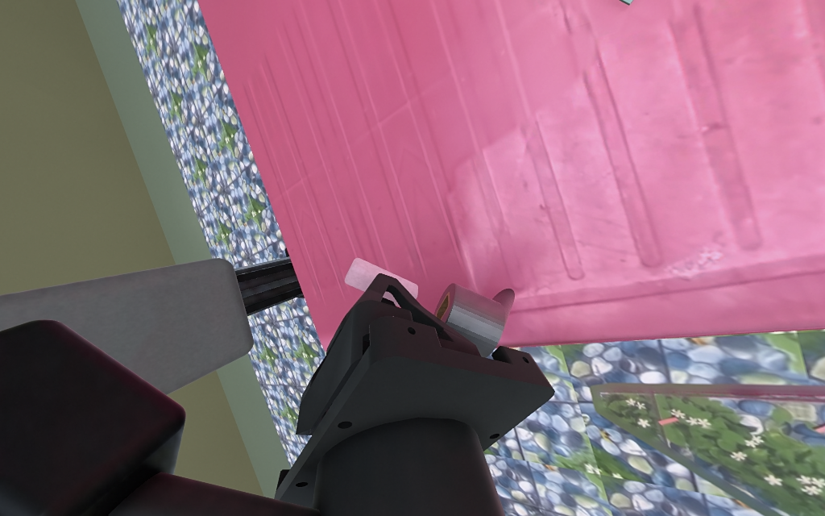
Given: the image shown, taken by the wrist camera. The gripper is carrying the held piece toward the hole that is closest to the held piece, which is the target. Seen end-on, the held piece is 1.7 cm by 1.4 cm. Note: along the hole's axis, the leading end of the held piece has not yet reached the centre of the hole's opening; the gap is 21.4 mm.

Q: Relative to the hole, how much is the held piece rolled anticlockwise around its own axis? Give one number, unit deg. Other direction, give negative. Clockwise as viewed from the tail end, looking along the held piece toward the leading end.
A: -7
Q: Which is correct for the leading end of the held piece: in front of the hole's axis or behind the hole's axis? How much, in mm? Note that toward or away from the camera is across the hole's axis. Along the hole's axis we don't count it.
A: Can't tell exactly from this view: probably between 1.0 mm in front and 11.0 mm behind. I'd look again from closer, or from another side.
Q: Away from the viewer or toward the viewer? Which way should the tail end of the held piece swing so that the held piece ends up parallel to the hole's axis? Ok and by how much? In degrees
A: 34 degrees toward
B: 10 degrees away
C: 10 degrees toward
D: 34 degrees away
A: B
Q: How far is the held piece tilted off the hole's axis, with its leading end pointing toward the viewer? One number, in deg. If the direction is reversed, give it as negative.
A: -10
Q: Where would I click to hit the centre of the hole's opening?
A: (442, 309)
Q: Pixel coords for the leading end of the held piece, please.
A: (413, 297)
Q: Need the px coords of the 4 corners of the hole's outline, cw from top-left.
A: (448, 293), (448, 306), (436, 326), (436, 312)
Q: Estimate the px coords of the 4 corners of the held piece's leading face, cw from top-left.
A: (419, 284), (418, 296), (407, 311), (409, 298)
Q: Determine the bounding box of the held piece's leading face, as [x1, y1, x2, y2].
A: [407, 284, 419, 311]
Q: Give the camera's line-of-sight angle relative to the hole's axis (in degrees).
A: 76 degrees
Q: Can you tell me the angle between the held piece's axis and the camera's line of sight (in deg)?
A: 73 degrees
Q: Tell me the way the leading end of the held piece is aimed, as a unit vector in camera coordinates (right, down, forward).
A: [0.88, 0.43, 0.22]
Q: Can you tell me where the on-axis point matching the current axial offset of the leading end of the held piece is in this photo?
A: (414, 297)
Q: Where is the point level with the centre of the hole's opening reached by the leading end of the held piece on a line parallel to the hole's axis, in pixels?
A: (440, 309)
